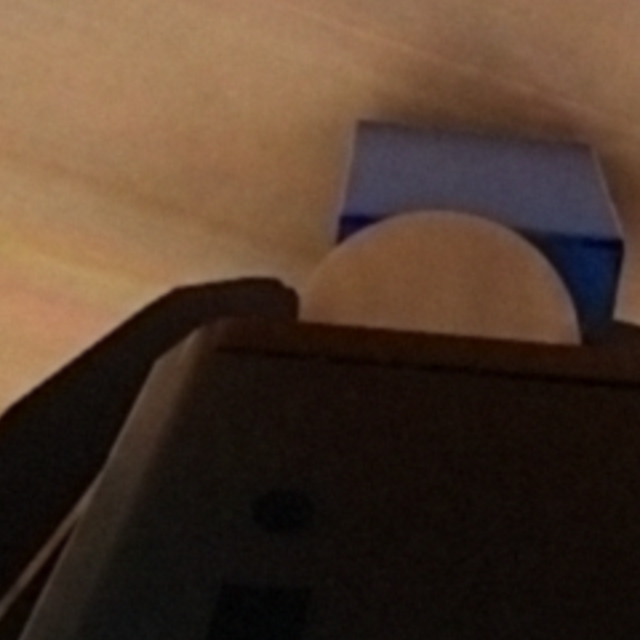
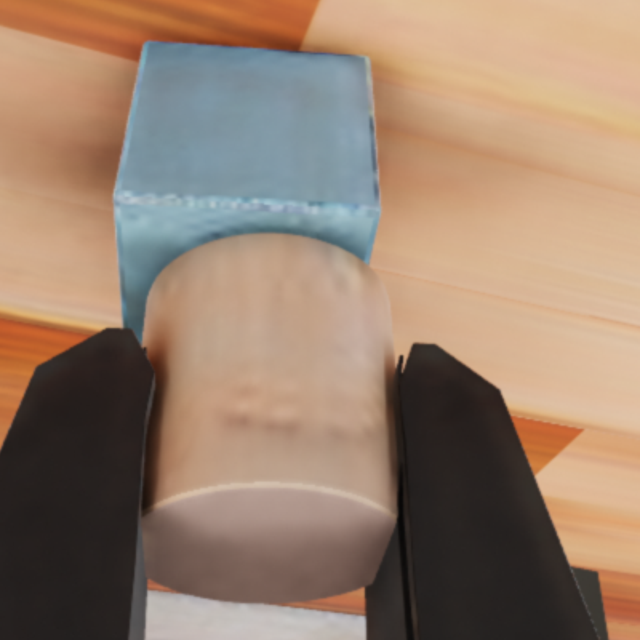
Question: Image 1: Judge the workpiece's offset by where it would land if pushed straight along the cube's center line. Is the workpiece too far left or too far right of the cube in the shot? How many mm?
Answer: Left, 3.0 mm
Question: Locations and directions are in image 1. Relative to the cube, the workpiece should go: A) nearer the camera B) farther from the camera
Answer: B
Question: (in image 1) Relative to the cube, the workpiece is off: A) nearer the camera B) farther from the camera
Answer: A
